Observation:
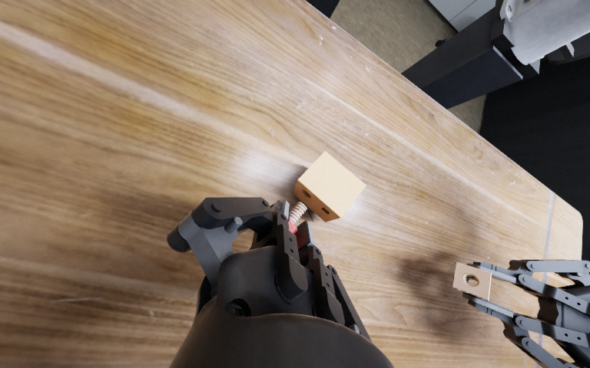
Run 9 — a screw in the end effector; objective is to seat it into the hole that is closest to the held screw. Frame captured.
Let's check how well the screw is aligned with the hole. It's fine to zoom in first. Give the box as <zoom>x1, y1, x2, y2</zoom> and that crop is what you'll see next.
<zoom>260, 160, 360, 260</zoom>
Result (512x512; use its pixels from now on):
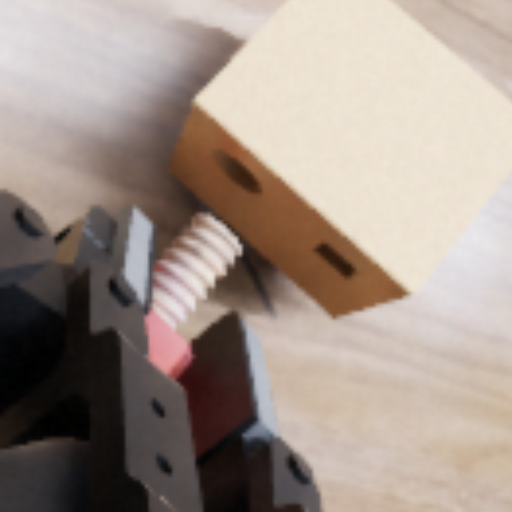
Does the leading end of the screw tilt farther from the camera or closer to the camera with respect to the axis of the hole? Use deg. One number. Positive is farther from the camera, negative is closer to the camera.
-1
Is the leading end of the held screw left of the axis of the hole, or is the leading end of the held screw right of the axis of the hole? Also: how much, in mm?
Right, 5.8 mm
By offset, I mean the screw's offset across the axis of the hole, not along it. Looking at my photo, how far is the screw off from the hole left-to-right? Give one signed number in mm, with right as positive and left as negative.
+5.8 mm
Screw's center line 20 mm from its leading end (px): (155, 307)
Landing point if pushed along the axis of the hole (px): (257, 190)
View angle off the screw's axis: 78°
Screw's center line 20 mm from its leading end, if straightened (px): (155, 307)
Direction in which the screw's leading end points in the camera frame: [0.66, -0.70, 0.27]
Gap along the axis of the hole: 11.4 mm
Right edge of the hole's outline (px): (260, 193)
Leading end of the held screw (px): (221, 231)
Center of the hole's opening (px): (236, 171)
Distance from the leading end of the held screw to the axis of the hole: 5.8 mm
